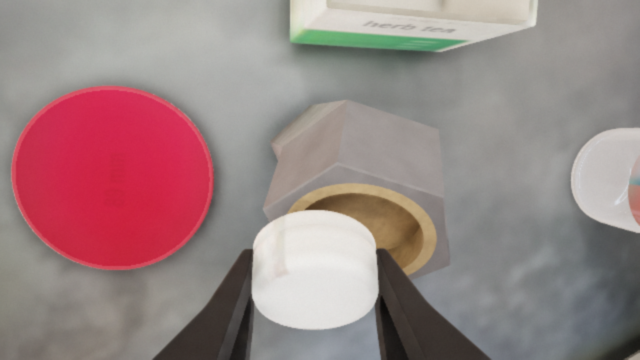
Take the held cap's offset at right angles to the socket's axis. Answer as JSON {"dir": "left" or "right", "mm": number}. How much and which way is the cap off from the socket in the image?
{"dir": "left", "mm": 14.7}
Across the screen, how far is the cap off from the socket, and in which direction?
14.7 mm to the left
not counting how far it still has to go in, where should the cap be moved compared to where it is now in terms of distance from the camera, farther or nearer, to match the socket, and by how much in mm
farther, 1.6 mm
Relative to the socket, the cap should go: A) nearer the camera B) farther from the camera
B
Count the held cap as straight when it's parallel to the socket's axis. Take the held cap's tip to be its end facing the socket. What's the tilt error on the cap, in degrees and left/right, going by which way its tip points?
9° left
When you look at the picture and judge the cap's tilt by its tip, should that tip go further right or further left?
The tip should go further right.
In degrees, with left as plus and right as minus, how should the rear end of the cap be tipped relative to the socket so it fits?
+9°
